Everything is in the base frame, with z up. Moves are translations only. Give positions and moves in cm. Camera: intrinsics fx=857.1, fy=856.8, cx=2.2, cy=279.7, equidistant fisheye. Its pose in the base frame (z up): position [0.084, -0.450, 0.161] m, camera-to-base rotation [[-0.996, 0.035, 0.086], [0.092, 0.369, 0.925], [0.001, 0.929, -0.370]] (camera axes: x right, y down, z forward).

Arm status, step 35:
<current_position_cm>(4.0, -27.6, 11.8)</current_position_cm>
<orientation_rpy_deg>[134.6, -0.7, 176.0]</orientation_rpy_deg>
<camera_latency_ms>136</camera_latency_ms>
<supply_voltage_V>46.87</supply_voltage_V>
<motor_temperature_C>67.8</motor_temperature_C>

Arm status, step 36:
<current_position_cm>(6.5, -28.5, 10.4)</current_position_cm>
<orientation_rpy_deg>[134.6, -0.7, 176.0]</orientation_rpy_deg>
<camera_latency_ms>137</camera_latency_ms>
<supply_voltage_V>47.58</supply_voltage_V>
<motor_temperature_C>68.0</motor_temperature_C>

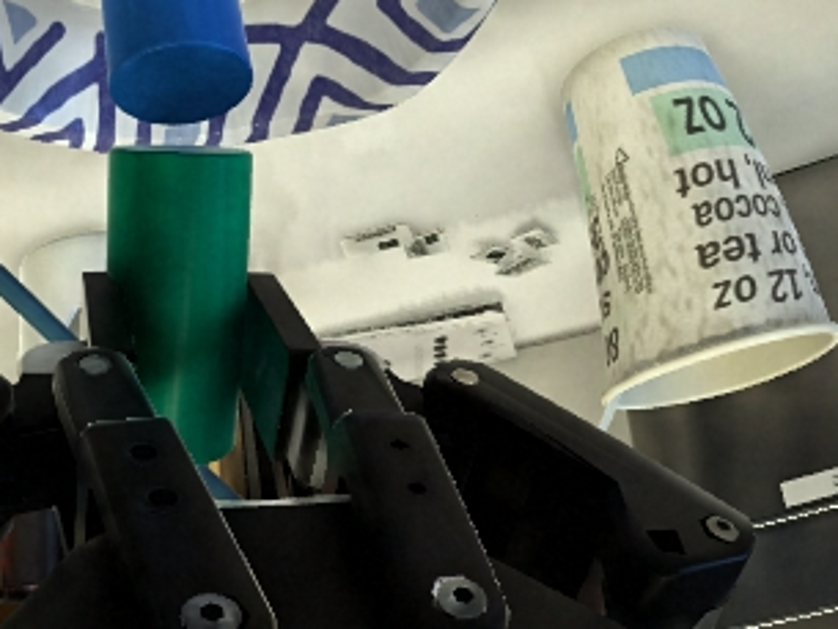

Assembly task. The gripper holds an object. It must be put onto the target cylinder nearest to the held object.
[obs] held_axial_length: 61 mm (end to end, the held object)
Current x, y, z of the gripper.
(6.5, -28.5, 10.4)

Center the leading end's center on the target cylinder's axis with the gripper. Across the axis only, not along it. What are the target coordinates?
(6.4, -28.7, 10.4)

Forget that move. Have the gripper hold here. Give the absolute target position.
(6.5, -28.5, 10.4)

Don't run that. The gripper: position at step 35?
(4.0, -27.6, 11.8)
